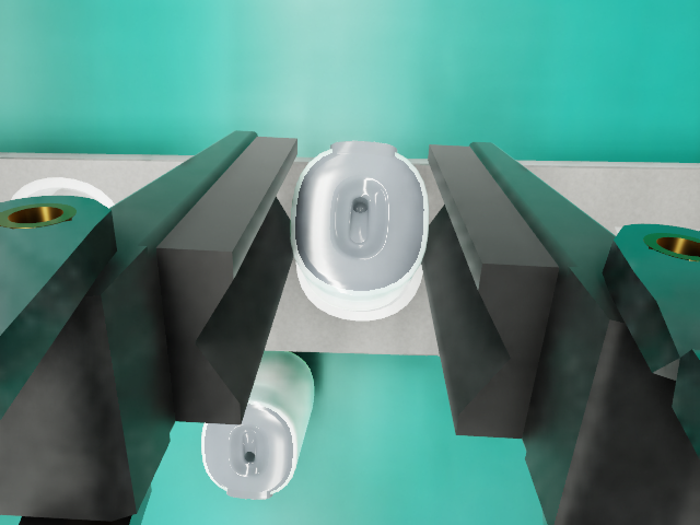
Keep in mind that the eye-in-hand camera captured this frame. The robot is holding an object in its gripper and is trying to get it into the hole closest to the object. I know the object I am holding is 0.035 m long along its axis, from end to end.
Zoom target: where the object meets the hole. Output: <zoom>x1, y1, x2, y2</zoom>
<zoom>230, 70, 550, 390</zoom>
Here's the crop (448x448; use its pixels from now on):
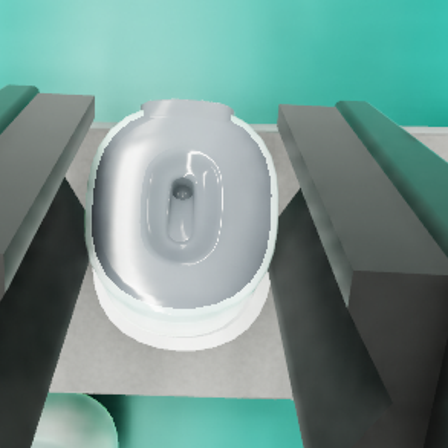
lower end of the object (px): [179, 252]
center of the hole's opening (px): [182, 256]
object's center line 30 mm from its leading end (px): [181, 215]
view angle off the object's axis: 10°
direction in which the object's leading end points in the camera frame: [0.00, 0.15, 0.99]
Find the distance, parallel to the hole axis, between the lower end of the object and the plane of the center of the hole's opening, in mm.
Unclear when looking along the axis: roughly 1 to 16 mm. A look from the side would help.
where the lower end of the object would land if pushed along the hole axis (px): [180, 245]
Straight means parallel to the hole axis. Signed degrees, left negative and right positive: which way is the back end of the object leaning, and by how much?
+2°
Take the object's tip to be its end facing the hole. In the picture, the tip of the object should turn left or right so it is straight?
right
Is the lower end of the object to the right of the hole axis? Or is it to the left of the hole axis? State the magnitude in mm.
left, 0.5 mm
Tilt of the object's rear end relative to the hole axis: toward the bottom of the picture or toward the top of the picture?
up
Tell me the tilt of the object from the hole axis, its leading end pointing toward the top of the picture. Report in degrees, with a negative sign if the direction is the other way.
-22
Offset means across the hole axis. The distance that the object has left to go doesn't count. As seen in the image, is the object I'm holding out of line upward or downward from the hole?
upward
